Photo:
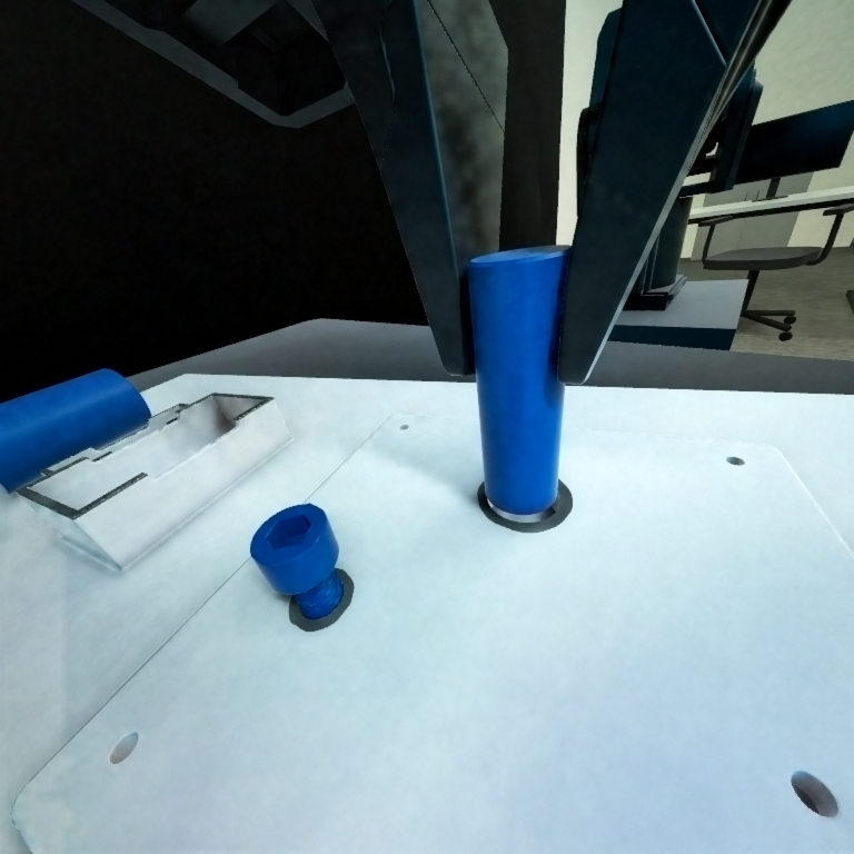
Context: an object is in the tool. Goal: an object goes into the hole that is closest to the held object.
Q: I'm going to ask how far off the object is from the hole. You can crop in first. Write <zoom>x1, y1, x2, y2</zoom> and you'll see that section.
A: <zoom>250, 160, 710, 620</zoom>
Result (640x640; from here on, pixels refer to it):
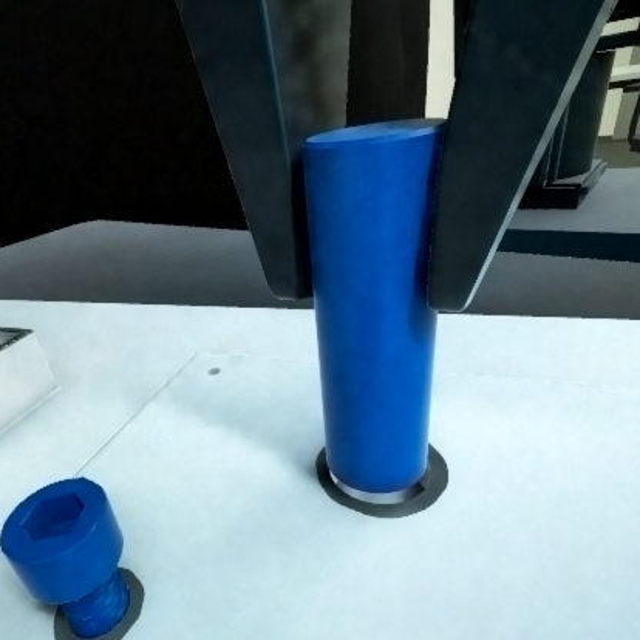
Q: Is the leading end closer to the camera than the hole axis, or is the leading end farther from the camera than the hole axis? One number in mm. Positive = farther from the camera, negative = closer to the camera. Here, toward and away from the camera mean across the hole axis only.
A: -2
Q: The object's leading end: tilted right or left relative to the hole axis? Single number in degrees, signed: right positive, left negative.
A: 0
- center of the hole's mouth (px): (379, 466)
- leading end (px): (375, 459)
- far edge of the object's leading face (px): (374, 428)
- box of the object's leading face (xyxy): [326, 429, 426, 495]
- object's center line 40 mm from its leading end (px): (373, 215)
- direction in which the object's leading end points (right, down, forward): [0.15, 0.84, 0.51]
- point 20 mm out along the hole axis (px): (378, 367)
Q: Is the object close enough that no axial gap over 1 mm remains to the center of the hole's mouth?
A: no
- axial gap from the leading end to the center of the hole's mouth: 3 mm
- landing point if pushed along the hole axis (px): (375, 472)
